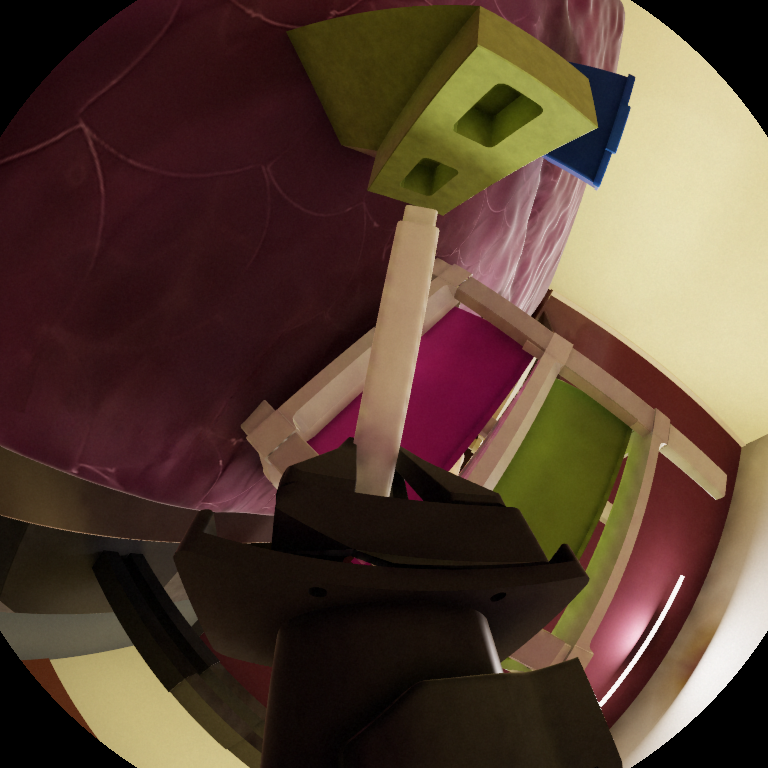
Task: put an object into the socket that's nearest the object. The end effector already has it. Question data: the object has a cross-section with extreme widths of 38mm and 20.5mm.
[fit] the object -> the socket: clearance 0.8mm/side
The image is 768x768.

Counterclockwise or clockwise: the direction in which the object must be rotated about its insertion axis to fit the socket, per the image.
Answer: clockwise
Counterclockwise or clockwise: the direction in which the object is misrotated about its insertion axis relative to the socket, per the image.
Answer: counterclockwise
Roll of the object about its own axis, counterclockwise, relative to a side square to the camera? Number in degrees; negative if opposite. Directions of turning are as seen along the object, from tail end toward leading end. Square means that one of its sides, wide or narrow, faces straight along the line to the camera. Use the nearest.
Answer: 1
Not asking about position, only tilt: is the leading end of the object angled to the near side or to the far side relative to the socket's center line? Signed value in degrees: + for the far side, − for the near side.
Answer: 6
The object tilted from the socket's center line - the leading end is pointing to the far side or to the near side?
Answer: Far side
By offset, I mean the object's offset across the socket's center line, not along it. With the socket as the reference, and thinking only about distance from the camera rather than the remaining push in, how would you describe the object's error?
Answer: Closer to the camera than the target
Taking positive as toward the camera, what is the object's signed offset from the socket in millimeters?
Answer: +3.2 mm
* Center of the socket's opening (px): [427, 178]
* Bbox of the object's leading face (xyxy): [404, 204, 438, 239]
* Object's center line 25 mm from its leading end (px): [412, 263]
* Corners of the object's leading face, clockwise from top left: [405, 204], [438, 210], [431, 239], [404, 234]
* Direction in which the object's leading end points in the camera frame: [0.19, -0.98, 0.00]
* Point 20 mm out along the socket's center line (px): [422, 206]
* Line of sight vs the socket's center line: 58 deg
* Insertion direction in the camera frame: [0.18, -0.98, -0.10]
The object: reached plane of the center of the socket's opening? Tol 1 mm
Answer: No
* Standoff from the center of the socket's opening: 32.2 mm
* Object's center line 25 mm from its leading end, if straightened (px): [411, 265]
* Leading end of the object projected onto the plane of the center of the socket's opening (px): [428, 176]
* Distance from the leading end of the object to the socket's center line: 3.2 mm
